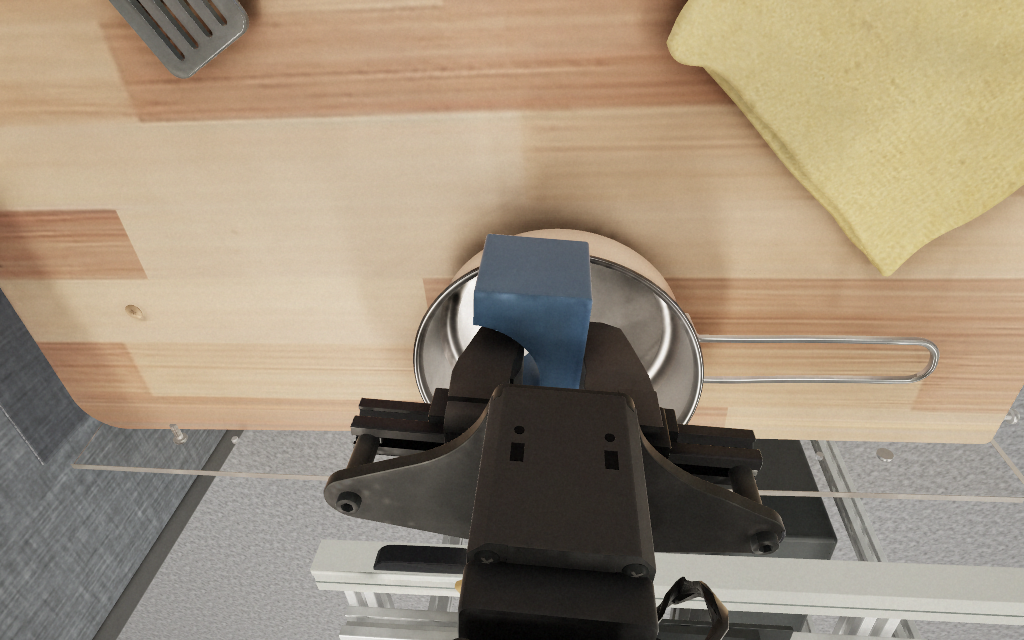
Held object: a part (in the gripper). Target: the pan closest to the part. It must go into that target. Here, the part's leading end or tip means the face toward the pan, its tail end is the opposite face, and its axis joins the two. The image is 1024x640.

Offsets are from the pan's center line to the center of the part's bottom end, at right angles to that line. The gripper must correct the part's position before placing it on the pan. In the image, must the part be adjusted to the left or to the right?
To the right
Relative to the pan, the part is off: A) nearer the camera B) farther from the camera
A
